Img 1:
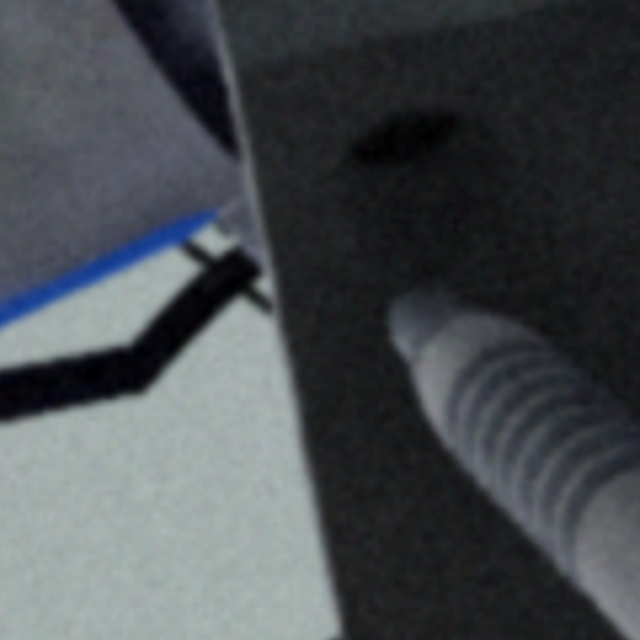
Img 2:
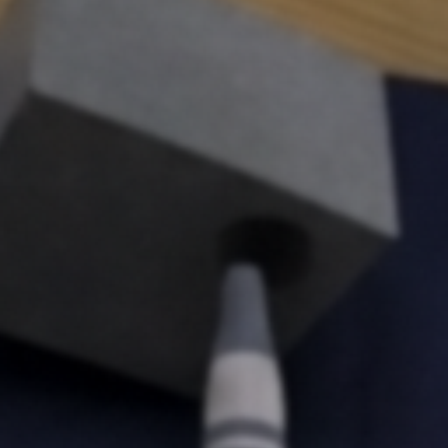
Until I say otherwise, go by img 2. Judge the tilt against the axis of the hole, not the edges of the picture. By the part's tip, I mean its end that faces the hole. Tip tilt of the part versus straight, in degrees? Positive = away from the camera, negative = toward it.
-11°

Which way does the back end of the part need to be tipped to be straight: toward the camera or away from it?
The back end needs to be tipped toward the camera.

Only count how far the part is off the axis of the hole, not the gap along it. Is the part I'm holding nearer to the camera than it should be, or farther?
It's nearer than it should be.

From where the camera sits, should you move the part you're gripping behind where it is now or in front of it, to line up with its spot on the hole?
Behind

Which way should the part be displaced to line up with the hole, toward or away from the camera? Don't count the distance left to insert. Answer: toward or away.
away

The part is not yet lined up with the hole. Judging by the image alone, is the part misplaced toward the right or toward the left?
Toward the left
